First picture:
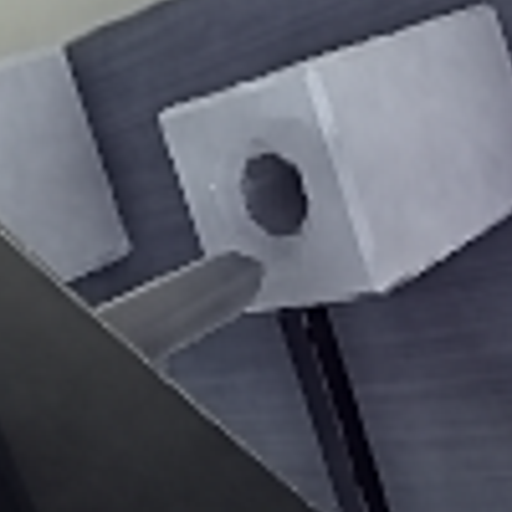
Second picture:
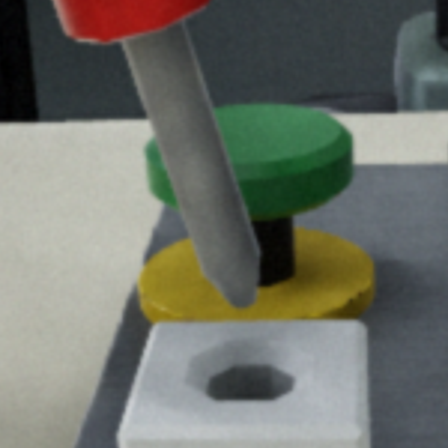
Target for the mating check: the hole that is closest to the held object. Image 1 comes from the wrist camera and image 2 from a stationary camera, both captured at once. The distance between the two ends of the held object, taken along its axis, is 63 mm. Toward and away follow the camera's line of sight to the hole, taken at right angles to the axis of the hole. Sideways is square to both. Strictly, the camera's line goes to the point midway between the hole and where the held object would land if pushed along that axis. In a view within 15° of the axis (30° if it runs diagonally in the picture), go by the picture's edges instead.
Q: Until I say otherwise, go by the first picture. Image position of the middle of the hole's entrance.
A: (261, 201)

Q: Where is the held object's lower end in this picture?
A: (254, 269)

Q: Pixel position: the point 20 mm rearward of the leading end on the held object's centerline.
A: (142, 327)

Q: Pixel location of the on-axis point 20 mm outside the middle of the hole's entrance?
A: (120, 265)

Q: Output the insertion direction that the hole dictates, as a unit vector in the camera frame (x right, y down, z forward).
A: [0.71, -0.27, 0.65]

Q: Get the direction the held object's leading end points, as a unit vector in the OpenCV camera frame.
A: [0.56, -0.17, 0.81]

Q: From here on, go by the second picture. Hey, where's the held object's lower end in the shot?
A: (245, 303)

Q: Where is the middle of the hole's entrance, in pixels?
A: (249, 369)

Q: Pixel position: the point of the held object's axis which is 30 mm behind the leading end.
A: (157, 44)

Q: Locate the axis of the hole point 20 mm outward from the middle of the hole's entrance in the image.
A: (238, 188)

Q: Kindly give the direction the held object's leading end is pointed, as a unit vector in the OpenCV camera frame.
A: [0.30, 0.89, 0.35]

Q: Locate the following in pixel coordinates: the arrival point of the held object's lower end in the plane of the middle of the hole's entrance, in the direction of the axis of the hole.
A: (247, 342)

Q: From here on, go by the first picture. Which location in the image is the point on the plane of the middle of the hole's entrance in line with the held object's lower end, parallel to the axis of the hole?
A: (283, 254)

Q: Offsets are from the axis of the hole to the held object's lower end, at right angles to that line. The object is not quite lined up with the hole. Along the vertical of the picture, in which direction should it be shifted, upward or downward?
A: Upward

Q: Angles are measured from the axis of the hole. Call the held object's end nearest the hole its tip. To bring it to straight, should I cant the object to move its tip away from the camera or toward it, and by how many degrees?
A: Tip toward the camera, 14°

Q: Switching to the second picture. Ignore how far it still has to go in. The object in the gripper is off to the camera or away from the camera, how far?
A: Away from the camera, 6.0 mm.

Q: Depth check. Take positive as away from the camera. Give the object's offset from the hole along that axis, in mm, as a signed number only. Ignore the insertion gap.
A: +6.0
